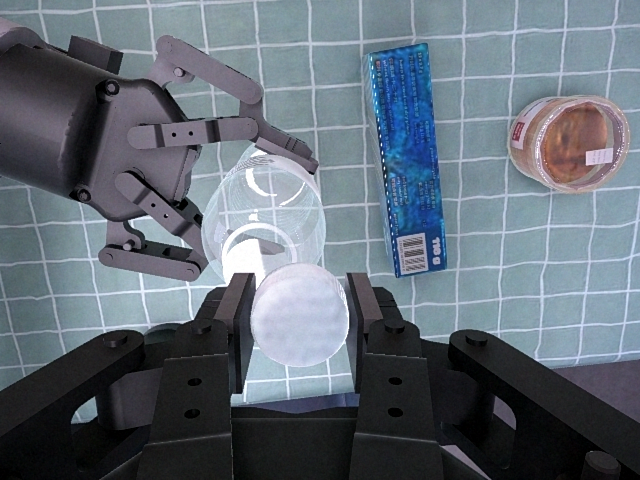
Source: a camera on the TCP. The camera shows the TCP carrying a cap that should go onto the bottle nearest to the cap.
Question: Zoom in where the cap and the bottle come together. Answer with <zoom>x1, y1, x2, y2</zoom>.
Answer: <zoom>160, 160, 440, 440</zoom>
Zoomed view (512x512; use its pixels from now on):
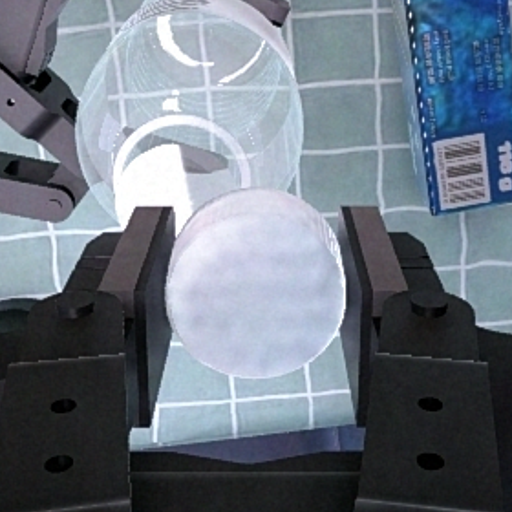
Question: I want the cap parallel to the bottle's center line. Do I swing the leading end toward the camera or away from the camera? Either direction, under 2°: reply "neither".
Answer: neither
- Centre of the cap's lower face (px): (256, 266)
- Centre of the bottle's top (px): (177, 203)
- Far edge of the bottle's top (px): (173, 260)
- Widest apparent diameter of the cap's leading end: 171 px
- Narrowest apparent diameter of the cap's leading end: 156 px
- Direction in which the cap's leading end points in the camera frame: [-0.04, -0.29, 0.96]
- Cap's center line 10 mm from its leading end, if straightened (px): (256, 292)
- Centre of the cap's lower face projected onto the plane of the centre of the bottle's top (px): (255, 205)
